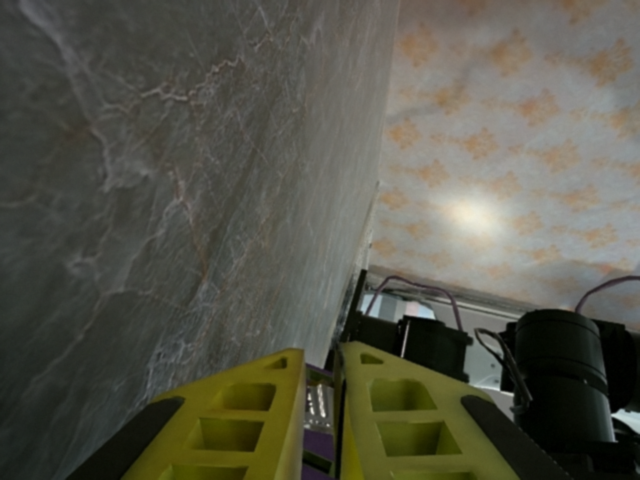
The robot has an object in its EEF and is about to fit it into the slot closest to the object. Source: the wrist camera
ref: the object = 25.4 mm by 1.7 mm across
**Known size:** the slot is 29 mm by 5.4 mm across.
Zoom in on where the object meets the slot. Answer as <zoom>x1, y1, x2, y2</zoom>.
<zoom>210, 290, 400, 480</zoom>
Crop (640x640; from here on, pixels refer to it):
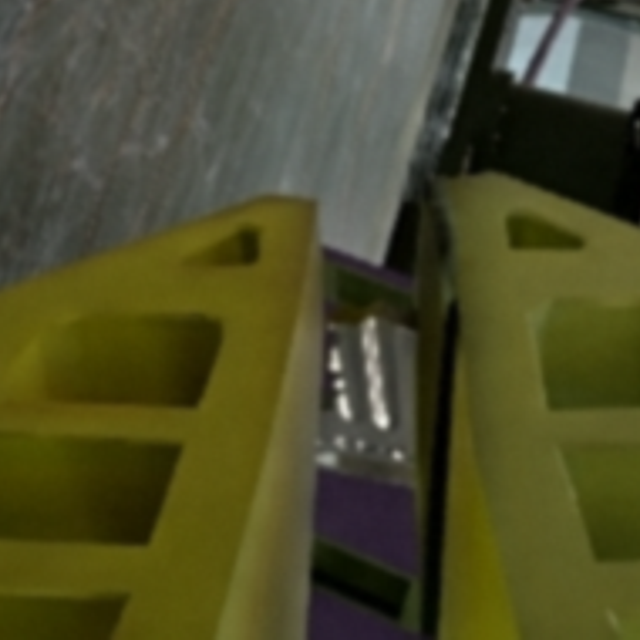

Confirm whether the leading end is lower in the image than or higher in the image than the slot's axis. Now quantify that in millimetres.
6.4 mm lower

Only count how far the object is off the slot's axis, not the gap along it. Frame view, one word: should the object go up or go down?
up

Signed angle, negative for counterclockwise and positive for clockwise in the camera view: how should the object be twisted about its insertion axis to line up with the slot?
12°

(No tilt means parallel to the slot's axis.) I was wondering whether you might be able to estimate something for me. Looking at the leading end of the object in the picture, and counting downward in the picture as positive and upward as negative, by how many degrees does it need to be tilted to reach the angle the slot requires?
+4°

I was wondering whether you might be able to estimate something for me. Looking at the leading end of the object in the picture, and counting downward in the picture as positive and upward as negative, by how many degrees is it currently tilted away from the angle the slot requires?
-4°

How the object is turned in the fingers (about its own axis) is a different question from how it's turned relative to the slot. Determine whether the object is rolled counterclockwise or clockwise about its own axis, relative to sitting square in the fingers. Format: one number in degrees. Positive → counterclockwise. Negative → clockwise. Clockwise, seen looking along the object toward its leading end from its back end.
-10

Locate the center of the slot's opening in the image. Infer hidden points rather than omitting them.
(313, 559)

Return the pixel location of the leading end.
(389, 474)

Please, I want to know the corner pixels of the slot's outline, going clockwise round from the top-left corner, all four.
(233, 501), (411, 581), (398, 621), (217, 538)

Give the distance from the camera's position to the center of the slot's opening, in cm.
21.2 cm

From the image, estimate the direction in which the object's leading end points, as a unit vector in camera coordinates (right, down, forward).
[0.03, 0.64, 0.77]

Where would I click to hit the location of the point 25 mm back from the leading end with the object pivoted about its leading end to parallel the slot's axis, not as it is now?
(387, 390)

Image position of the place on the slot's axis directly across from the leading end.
(283, 410)

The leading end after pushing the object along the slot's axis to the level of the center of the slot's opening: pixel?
(393, 610)
